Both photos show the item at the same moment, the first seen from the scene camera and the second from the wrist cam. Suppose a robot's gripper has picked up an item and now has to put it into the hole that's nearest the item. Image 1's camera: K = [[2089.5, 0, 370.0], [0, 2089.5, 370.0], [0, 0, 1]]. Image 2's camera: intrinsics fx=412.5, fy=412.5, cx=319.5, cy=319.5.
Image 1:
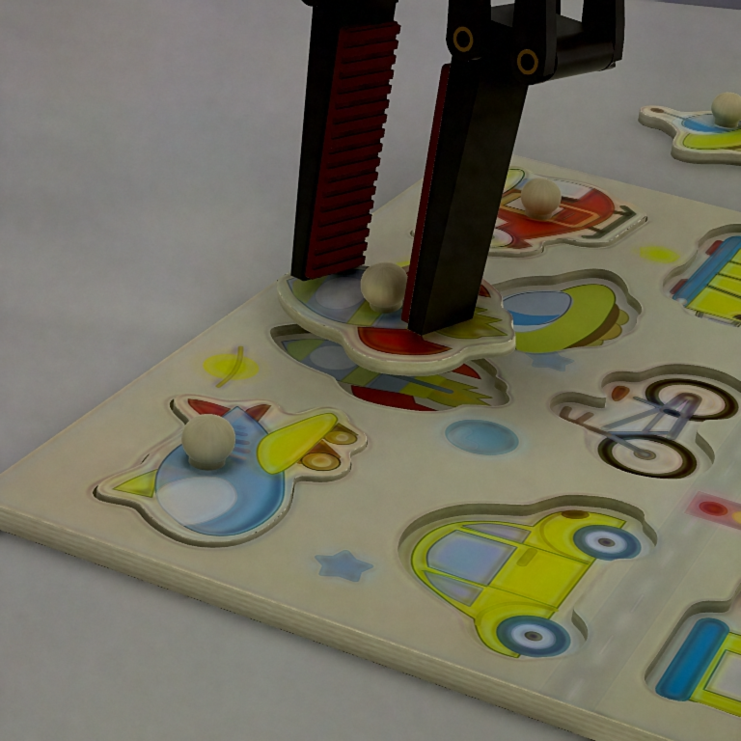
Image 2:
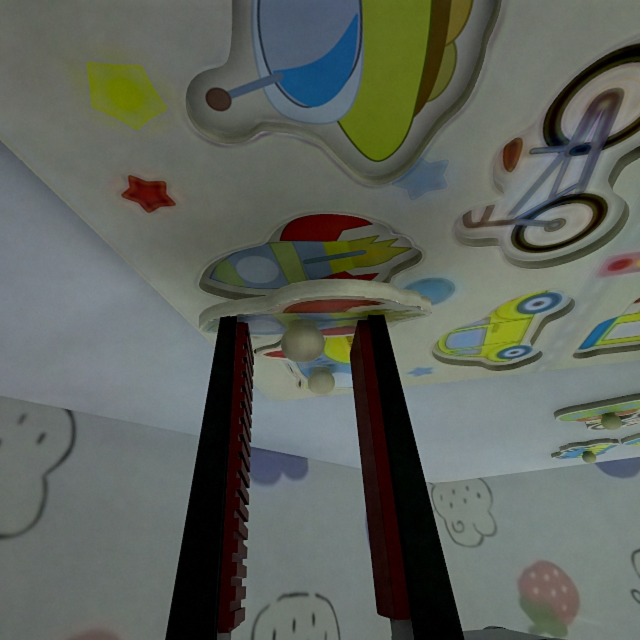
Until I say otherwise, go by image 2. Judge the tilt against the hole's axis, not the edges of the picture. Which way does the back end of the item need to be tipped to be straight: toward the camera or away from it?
The back end needs to be tipped toward the camera.
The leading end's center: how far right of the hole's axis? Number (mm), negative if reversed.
+0.6
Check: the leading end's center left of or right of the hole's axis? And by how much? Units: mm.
right, 0.6 mm
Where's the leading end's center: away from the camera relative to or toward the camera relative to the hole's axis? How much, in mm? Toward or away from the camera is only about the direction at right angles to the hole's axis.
0.0 mm
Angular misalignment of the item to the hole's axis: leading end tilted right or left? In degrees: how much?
right, 1°
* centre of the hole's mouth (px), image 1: (391, 363)
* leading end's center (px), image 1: (398, 319)
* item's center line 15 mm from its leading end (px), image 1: (395, 273)
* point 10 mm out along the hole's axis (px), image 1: (395, 331)
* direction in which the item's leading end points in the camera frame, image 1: [0.06, 0.79, 0.60]
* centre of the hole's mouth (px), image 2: (308, 270)
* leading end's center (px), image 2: (312, 307)
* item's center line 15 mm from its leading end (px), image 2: (313, 356)
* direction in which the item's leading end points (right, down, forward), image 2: [-0.03, -0.97, 0.26]
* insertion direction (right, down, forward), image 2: [-0.05, -0.87, 0.49]
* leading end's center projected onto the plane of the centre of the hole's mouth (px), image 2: (310, 270)
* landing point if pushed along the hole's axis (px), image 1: (393, 364)
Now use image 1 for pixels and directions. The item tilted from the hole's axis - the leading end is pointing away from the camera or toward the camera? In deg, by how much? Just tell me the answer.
away, 12°
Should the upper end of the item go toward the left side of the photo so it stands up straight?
No
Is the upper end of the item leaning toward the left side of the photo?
Yes
